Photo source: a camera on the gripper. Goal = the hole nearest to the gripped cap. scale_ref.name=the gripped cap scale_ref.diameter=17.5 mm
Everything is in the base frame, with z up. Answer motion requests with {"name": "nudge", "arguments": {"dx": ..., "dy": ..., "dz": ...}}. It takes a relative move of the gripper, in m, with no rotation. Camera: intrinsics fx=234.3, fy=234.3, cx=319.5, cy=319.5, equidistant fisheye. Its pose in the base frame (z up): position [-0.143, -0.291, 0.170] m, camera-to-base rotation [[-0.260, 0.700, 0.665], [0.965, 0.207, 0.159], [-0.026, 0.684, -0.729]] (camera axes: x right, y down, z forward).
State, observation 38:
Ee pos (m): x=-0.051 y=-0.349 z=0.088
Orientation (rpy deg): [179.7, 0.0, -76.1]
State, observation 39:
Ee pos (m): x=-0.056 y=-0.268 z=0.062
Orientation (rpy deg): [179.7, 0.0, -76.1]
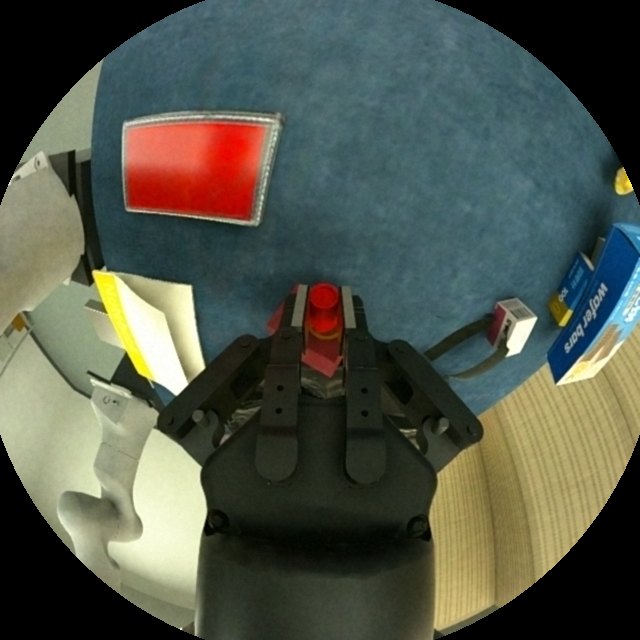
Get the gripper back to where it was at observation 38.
{"name": "nudge", "arguments": {"dx": 0.005, "dy": -0.081, "dz": 0.026}}
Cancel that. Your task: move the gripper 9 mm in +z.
{"name": "nudge", "arguments": {"dx": 0.000, "dy": 0.000, "dz": 0.009}}
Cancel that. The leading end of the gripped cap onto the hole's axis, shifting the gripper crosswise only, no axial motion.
{"name": "nudge", "arguments": {"dx": -0.001, "dy": 0.002, "dz": -0.003}}
